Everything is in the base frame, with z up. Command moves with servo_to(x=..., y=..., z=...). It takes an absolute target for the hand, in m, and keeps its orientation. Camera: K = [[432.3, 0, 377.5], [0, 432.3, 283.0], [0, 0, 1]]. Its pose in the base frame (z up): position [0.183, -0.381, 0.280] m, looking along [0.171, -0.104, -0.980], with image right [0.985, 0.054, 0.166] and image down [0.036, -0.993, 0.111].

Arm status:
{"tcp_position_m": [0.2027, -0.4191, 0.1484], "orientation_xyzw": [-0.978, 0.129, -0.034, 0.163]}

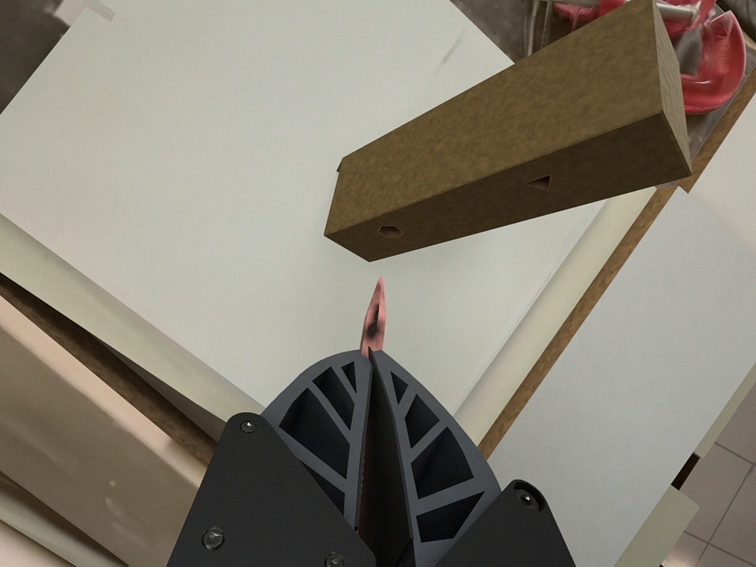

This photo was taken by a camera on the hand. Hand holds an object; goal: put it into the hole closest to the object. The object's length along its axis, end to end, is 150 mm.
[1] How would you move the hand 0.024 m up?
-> servo_to(x=0.2027, y=-0.4191, z=0.1724)

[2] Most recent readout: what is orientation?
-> [-0.978, 0.129, -0.034, 0.163]
